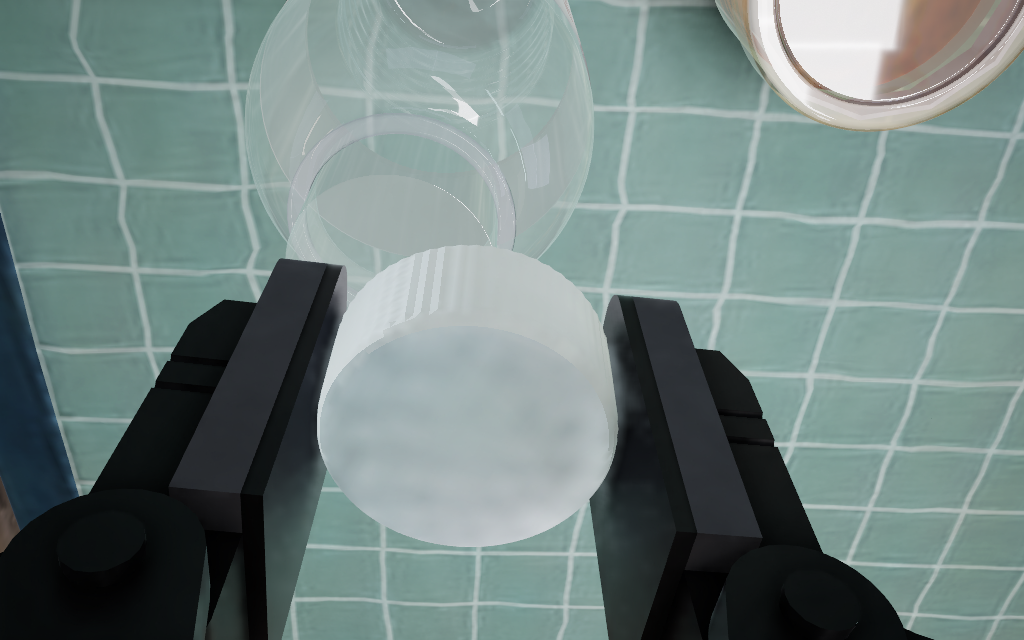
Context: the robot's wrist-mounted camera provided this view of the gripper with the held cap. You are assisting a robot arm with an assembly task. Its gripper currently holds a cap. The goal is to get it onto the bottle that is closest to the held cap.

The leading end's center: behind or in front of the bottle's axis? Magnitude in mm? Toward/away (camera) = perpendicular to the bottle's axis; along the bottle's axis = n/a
Behind, 2.1 mm
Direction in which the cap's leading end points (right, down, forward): [0.00, -0.53, 0.85]
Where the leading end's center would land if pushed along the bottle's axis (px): (475,299)
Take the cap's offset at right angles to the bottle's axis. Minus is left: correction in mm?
-10.7 mm
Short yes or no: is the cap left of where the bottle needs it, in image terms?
No
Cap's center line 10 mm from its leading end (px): (468,421)
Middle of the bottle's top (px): (391,273)
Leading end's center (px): (472,365)
